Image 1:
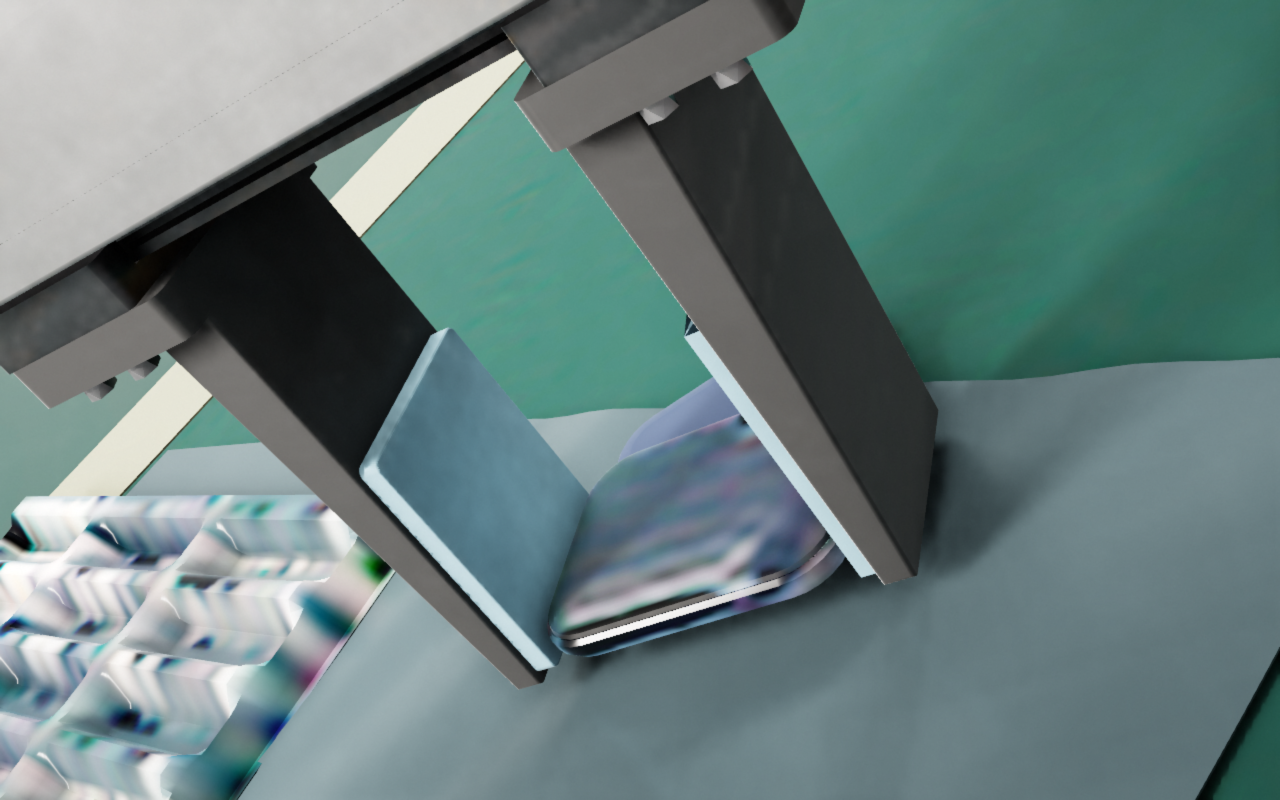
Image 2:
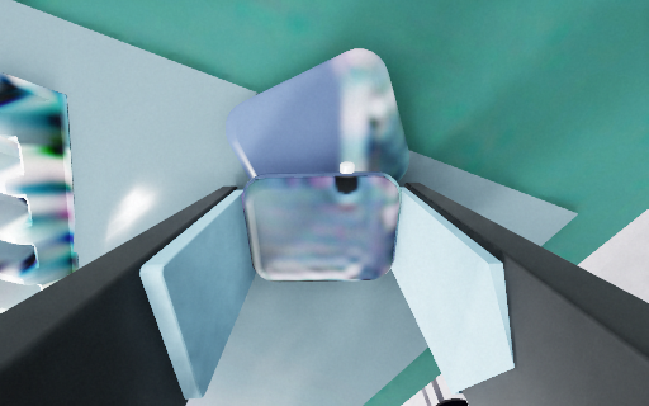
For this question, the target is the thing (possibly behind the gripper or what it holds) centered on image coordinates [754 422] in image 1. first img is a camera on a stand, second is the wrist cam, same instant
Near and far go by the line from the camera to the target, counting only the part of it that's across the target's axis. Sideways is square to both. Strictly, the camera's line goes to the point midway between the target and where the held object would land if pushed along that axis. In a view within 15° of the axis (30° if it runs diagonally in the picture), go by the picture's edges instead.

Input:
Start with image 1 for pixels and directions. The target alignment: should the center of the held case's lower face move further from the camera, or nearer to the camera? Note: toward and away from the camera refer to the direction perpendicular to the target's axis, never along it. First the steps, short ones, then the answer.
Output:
Leading end at [723, 526], target at [754, 422]
Gap along the axis ≈ 2.1 mm
Pushed straight on, it lands at [731, 536]
Its miss has a component of 73.9 px nearer to the camera
Scale that way ≈ 4.0 px/mm
Offset = 73.9 / 4.0 = 18.5 mm
=> Further
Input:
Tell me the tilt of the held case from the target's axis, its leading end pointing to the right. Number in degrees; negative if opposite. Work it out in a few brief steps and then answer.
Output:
Leading end at [723, 526]
10 mm back along its center line: [681, 475]
If it were straight, that would be at [681, 476]
The difference has a component of 1.1 px to the right
At about 7.81 px/mm, that's 1.1 / 7.81 = 0.1 mm
Its tail end leans asin(0.1 / 10) = 1° that way, so its leading end points to the left
=> -1
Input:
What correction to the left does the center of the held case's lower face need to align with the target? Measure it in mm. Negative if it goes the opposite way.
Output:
-12.3
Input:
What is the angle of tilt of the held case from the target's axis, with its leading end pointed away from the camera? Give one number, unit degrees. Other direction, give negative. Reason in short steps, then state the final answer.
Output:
Leading end at [723, 526]
10 mm back along its center line: [681, 475]
If it were straight, that would be at [681, 476]
The difference has a component of 1.2 px further from the camera
At about 4.1 px/mm, that's 1.2 / 4.1 = 0.3 mm
Its tail end leans asin(0.3 / 10) = 2° that way, so its leading end points nearer to the camera
=> -2
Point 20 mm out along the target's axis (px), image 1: [677, 324]
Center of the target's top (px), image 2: [320, 148]
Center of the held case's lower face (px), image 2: [322, 222]
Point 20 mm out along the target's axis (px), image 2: [320, 166]
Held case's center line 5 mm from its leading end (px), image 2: [322, 229]
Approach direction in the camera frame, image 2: [-0.02, -0.39, 0.92]
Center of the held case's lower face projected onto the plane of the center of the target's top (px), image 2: [322, 218]
